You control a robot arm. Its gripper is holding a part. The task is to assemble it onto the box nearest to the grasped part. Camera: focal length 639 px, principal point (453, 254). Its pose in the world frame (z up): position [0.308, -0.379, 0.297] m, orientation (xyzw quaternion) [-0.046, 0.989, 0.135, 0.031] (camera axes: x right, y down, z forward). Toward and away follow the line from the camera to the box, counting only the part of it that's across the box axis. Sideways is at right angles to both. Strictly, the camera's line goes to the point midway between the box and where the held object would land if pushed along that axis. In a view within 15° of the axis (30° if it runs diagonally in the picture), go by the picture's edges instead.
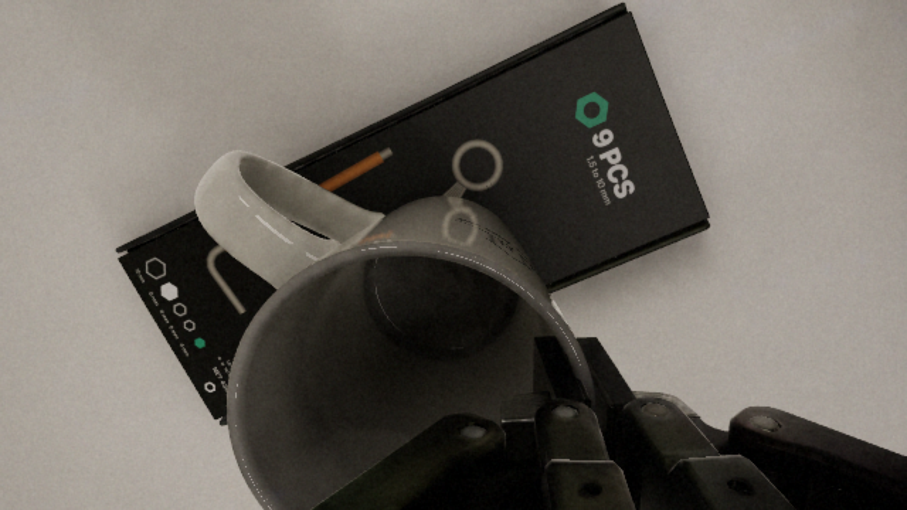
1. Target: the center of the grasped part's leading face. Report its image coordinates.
(442, 278)
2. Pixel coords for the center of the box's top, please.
(400, 239)
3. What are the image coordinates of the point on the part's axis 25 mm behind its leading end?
(439, 295)
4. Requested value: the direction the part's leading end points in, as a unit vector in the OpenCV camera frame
[0.04, -0.22, 0.97]
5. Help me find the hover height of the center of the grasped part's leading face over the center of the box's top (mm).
10
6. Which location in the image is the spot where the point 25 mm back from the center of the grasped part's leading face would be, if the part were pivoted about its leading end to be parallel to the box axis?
(437, 298)
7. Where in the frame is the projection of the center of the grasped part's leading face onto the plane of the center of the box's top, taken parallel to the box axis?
(444, 272)
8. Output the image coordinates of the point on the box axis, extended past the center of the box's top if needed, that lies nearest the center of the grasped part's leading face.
(396, 245)
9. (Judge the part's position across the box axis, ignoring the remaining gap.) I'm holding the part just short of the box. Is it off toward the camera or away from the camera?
It's off away from the camera.
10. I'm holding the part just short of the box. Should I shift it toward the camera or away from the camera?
I should shift it toward the camera.
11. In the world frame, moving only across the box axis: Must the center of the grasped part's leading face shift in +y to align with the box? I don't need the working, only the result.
No
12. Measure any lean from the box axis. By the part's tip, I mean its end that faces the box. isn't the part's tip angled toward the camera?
no
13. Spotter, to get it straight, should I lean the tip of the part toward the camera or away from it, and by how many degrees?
Toward the camera, 3°
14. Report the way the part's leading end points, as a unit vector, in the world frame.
[0.03, 0.04, -1.00]
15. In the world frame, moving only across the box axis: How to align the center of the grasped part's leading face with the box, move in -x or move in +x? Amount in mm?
20 mm +x
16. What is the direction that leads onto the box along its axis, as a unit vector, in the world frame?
[0.00, 0.00, -1.00]
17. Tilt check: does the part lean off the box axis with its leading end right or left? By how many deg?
1 degree left
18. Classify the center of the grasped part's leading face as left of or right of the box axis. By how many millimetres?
23 mm right
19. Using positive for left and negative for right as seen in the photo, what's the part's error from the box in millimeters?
-23 mm
